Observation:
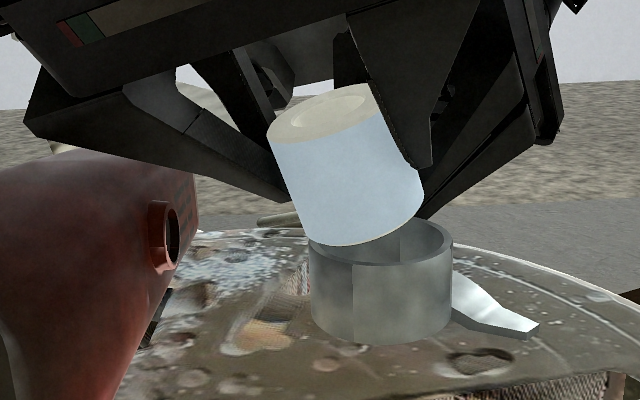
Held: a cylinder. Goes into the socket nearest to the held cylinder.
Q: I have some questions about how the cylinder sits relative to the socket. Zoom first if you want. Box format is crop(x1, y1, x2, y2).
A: crop(230, 20, 520, 310)
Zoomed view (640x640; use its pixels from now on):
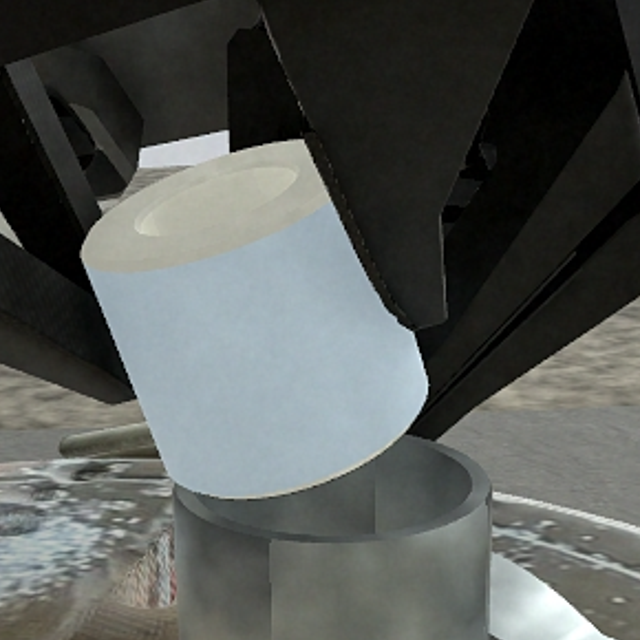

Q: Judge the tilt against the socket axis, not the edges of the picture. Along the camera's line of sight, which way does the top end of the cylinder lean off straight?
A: Toward the camera

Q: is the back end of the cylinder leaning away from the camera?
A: no

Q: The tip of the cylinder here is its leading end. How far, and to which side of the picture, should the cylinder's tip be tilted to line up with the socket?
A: 16° to the left

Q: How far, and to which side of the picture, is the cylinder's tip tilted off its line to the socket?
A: 16° to the right

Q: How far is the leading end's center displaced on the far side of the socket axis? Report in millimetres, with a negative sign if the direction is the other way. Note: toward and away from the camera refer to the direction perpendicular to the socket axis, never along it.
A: +2.3
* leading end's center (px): (297, 428)
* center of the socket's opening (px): (330, 479)
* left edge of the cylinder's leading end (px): (169, 463)
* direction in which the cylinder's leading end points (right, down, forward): [0.33, 0.86, 0.40]
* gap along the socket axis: 6.0 mm
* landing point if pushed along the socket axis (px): (298, 473)
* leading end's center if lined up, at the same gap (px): (330, 434)
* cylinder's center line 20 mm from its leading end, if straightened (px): (295, 273)
